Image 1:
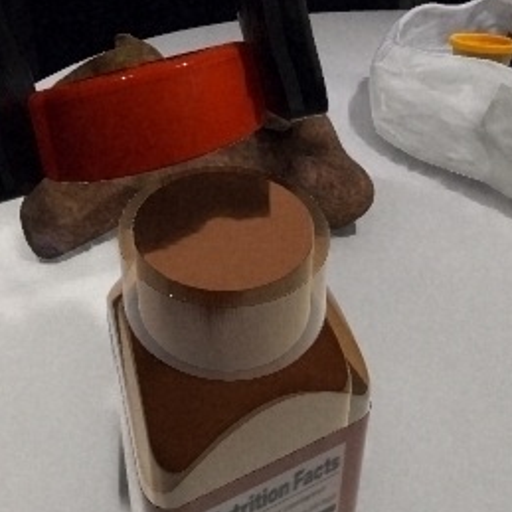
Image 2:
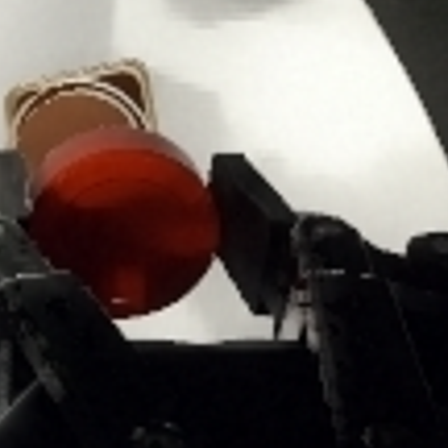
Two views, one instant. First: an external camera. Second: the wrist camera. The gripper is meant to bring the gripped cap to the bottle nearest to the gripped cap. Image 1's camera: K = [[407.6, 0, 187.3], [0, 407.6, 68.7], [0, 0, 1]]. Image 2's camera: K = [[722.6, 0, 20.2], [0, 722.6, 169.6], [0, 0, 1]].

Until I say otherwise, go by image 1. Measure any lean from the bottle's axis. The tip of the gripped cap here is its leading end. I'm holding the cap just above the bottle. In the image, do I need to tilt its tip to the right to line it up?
No
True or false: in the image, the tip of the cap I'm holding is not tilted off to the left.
True
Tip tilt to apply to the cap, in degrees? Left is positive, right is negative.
+10.9°
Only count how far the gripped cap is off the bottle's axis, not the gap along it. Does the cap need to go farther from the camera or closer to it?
Closer to the camera, by 10.5 mm.
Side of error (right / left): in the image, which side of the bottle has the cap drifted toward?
Left
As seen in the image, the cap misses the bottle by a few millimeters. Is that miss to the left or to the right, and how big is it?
To the left, 11.3 mm
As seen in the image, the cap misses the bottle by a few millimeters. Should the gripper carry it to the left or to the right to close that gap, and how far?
To the right, 11.3 mm
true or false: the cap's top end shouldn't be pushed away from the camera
true
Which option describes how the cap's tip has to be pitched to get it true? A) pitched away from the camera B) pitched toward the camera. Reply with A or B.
A
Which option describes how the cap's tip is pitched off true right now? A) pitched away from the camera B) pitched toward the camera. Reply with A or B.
B
